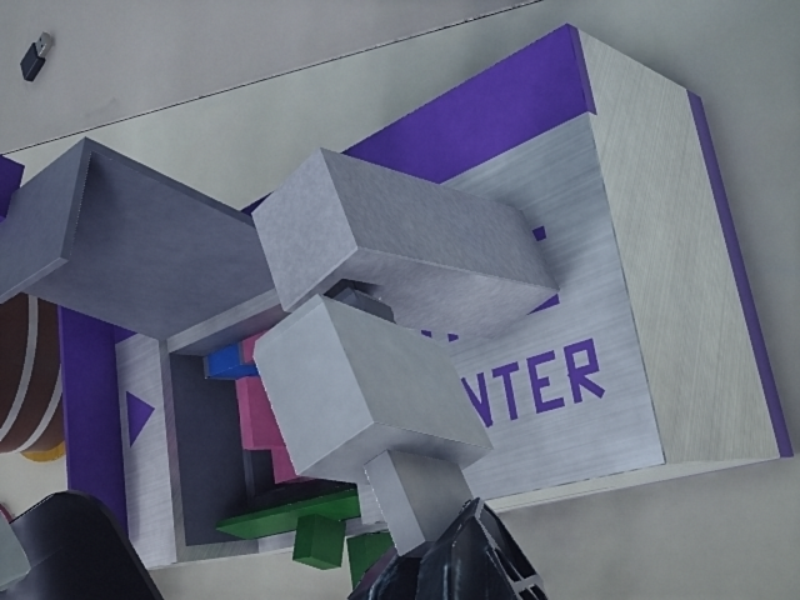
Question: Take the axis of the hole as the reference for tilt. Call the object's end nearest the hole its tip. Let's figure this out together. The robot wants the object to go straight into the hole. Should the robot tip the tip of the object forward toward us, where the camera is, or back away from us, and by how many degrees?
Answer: Forward toward us, 3 degrees.
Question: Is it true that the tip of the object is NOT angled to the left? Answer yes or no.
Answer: no
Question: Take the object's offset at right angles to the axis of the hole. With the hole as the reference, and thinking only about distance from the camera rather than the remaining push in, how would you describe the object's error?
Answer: Closer to the camera than the target
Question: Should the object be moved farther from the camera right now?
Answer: Yes
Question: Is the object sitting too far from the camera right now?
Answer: No
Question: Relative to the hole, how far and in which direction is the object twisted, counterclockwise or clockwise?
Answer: It's twisted 11° clockwise.
